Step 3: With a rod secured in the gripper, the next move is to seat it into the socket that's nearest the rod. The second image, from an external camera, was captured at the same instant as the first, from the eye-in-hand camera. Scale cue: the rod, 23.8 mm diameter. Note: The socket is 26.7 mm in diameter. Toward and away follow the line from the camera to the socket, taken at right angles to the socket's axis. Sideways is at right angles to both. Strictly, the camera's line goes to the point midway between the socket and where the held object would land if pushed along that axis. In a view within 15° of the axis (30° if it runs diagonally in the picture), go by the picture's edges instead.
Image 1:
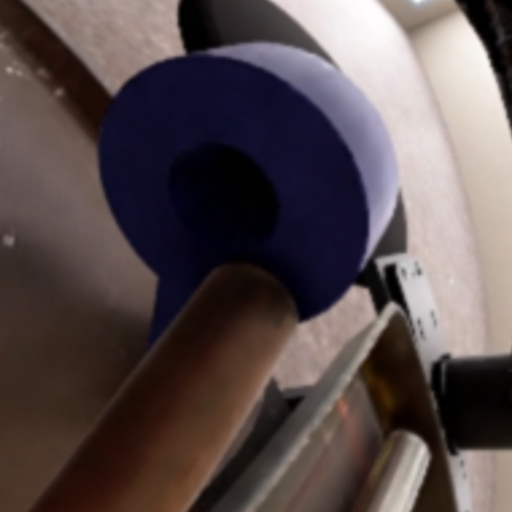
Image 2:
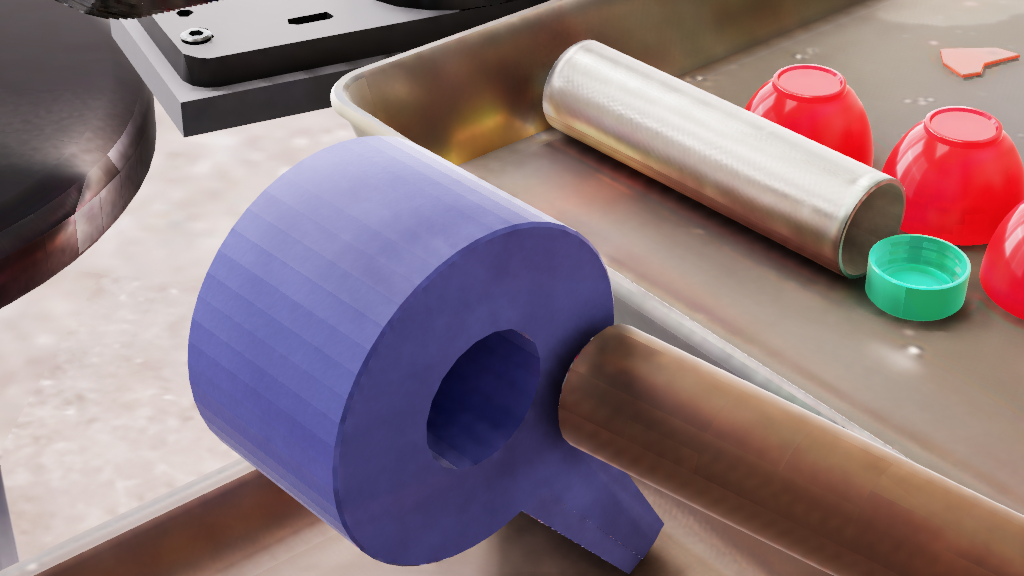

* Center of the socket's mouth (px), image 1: [221, 199]
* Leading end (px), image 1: [251, 305]
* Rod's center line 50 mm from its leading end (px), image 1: [155, 446]
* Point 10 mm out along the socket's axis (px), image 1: [201, 213]
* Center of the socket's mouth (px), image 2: [484, 399]
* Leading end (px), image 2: [594, 382]
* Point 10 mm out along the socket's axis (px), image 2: [525, 426]
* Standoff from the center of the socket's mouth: 3 mm
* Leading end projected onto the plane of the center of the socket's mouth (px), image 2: [581, 374]
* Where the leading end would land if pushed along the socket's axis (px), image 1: [256, 299]
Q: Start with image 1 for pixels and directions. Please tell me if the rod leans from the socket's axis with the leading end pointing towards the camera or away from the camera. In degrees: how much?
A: Away, 1°
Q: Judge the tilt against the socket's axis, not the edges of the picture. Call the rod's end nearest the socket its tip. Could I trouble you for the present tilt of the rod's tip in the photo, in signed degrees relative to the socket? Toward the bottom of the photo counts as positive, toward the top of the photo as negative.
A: -5°
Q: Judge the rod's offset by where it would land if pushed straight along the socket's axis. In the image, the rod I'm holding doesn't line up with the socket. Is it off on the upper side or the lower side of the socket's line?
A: lower
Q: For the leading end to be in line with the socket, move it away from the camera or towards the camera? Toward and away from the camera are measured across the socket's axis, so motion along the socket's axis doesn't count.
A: Towards
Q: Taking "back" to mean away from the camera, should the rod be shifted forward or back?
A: forward
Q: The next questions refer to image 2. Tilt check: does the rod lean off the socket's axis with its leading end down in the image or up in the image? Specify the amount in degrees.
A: Down, 5°
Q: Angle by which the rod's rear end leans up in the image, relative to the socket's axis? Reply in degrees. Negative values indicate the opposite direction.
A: 5
